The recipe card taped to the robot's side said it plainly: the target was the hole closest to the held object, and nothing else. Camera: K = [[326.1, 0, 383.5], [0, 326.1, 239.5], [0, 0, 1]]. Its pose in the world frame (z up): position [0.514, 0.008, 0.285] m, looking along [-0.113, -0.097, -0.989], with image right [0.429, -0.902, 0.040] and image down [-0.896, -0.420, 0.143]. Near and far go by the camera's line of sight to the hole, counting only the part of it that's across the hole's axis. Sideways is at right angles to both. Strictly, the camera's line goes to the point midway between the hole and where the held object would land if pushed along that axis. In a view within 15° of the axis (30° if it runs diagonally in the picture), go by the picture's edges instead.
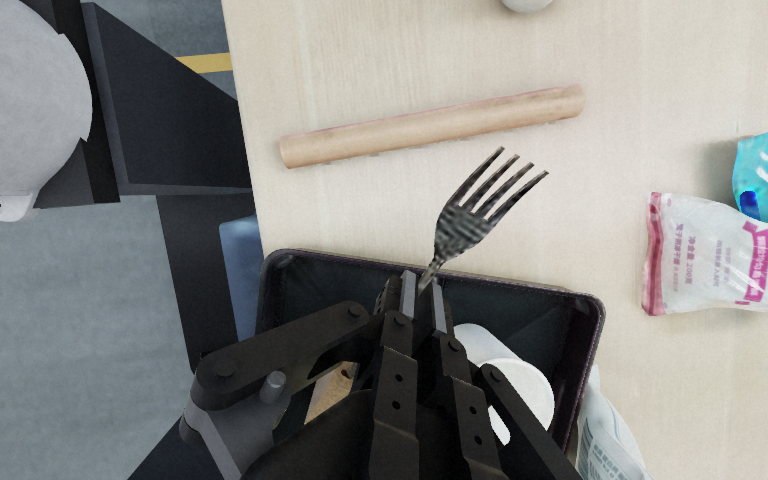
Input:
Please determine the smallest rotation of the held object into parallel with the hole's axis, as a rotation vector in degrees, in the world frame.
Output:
[-1, 0, 1]

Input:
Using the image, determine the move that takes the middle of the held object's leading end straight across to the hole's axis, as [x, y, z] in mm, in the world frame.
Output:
[1.1, 1.0, -2.1]

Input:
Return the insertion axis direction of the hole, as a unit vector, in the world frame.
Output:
[-0.89, 0.00, -0.46]

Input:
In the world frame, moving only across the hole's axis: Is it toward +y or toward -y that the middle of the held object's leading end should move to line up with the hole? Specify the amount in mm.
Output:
+y, 1.0 mm

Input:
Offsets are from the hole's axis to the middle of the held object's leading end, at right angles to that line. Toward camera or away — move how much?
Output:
1.9 mm away from the camera.

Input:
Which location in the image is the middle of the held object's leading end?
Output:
[350, 377]

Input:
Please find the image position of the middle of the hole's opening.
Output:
[349, 375]

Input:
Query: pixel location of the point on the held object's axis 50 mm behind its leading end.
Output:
[383, 335]

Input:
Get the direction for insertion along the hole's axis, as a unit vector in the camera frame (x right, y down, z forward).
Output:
[-0.40, 0.73, 0.55]

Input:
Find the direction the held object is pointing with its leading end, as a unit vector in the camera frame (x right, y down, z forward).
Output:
[-0.43, 0.72, 0.55]

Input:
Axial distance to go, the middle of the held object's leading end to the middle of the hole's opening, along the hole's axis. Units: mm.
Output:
2.0 mm

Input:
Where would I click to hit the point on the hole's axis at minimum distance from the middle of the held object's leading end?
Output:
[350, 373]

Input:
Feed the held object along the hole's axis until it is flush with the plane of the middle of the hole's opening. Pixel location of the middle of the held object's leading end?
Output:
[349, 379]
